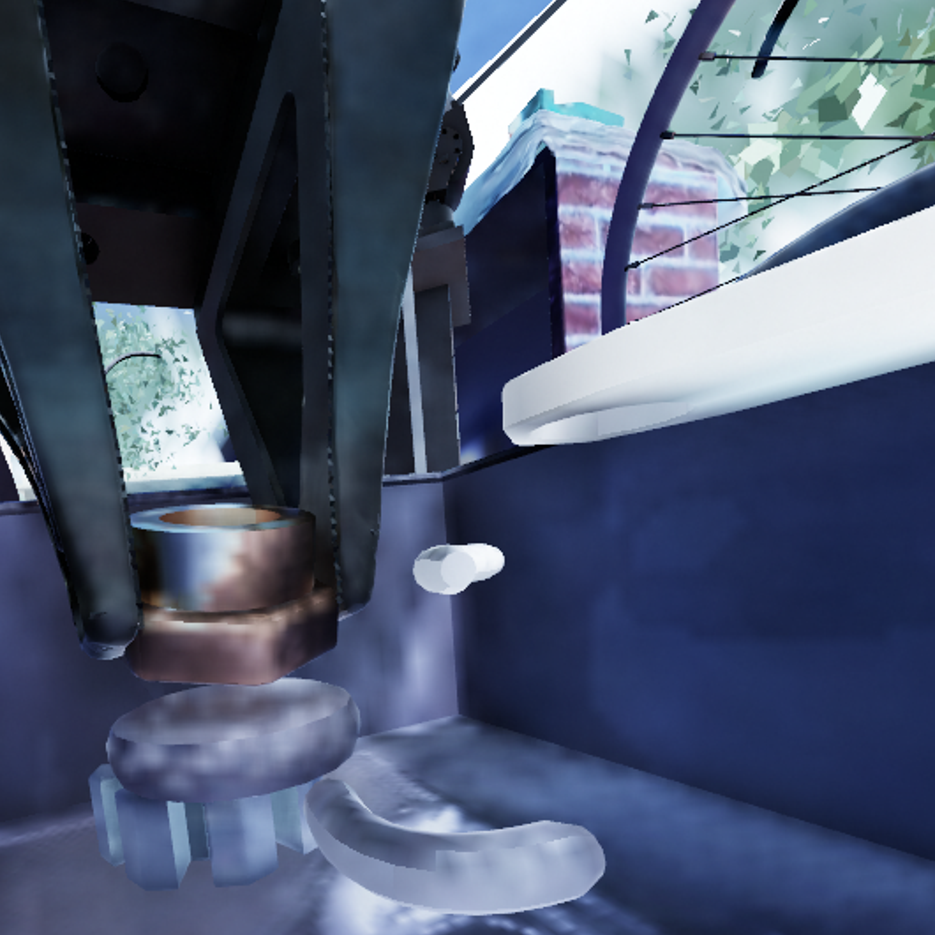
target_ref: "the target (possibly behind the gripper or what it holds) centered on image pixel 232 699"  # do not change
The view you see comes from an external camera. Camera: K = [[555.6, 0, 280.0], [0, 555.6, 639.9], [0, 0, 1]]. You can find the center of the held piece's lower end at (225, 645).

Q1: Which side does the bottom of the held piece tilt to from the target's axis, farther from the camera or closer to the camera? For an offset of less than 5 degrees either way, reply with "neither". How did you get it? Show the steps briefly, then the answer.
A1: If it were straight, the held piece would be seen about 83° from end-on
It's seen about 69° from end-on
Its tail end leans 83 - 69 = 14° closer to the camera, so its bottom points farther from the camera
=> farther
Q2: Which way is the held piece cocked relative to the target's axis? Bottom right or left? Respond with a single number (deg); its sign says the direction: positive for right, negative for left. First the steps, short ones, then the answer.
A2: Bottom at (225, 645)
10 mm back along its center line: (222, 567)
If it were straight, that would be at (216, 565)
The difference has a component of 5.9 px right
At about 8.27 px/mm, that's 5.9 / 8.27 = 0.7 mm
Its tail end leans asin(0.7 / 10) = 4° that way, so its bottom points left
=> -4
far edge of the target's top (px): (230, 678)
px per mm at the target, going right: 7.8
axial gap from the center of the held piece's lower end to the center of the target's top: 7.1 mm
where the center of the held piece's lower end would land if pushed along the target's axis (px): (232, 700)
